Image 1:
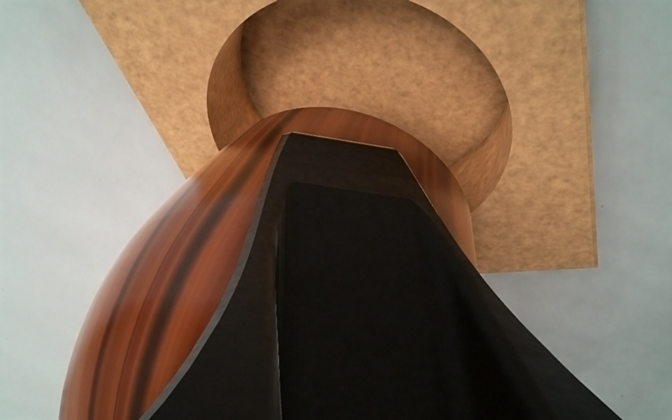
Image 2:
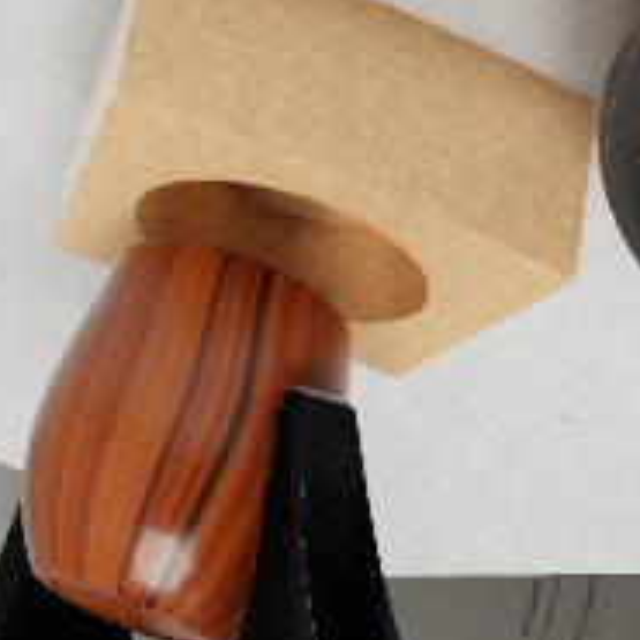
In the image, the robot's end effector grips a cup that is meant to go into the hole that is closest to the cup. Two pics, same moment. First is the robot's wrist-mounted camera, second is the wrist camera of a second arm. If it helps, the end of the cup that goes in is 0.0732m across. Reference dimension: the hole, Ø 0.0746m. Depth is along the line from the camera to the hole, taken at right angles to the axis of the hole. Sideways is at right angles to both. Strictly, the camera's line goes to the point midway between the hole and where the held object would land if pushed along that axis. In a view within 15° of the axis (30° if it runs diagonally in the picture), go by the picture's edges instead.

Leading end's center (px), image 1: (342, 213)
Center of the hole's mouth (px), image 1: (353, 136)
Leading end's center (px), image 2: (234, 305)
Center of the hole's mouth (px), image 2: (281, 256)
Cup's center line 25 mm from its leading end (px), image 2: (205, 395)
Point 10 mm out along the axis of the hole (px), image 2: (272, 294)
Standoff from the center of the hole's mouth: 11 mm
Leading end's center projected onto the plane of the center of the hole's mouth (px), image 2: (244, 265)
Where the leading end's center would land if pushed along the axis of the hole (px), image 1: (350, 185)
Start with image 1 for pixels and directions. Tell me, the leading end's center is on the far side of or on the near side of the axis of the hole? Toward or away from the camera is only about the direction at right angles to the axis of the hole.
Far side
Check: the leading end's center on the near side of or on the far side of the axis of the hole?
Far side
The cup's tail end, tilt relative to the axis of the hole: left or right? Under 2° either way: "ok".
Left
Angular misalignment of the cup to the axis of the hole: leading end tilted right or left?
Right
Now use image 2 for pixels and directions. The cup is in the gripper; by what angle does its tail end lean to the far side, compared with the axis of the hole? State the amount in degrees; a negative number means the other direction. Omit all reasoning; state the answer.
-3.5
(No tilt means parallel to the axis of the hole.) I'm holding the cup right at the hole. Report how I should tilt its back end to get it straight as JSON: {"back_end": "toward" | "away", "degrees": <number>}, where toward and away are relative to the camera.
{"back_end": "away", "degrees": 3.5}
